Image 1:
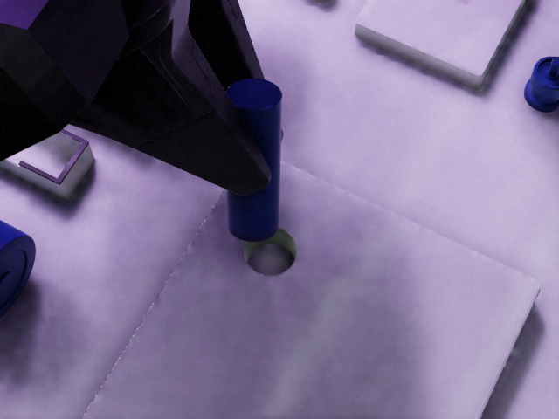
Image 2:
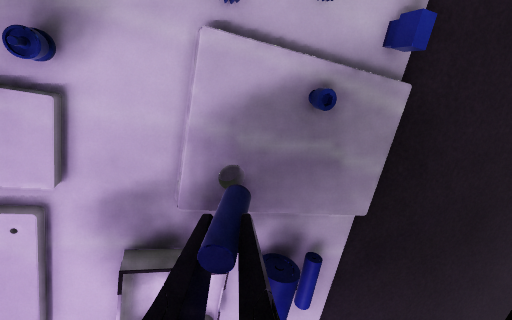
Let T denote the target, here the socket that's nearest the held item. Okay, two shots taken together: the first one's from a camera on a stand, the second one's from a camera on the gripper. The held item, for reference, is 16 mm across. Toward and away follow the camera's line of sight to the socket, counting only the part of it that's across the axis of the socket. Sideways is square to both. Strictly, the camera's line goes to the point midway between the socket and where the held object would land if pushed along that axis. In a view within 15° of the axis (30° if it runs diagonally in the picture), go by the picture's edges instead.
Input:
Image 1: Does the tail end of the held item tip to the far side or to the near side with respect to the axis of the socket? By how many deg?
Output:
24° to the far side
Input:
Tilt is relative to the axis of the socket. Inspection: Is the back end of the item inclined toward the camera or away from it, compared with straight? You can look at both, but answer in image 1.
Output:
The back end is inclined 24° away from the camera.
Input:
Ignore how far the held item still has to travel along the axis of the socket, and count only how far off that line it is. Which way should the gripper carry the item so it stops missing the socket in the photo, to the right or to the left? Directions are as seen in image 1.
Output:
It should carry it to the right.
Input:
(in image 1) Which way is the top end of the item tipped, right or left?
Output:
It's tipped right.
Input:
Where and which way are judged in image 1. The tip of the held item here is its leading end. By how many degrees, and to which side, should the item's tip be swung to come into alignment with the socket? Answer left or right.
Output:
3 degrees, right
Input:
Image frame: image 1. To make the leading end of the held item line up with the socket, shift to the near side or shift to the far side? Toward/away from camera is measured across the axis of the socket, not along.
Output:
near side
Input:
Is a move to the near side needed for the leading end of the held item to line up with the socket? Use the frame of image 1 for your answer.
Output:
yes
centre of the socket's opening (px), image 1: x=270, y=251
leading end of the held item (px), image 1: x=253, y=225
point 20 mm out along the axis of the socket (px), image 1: x=268, y=225
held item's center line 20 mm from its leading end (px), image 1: x=253, y=174
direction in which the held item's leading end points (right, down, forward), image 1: [-0.02, 0.76, 0.65]
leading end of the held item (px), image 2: x=237, y=196
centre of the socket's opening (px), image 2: x=231, y=177
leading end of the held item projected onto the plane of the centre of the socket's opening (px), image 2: x=231, y=184
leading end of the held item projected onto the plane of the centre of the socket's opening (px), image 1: x=255, y=246
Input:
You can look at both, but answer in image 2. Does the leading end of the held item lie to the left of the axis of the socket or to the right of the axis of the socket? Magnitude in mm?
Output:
2.4 mm left
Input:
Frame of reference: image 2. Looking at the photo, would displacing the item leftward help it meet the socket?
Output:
No
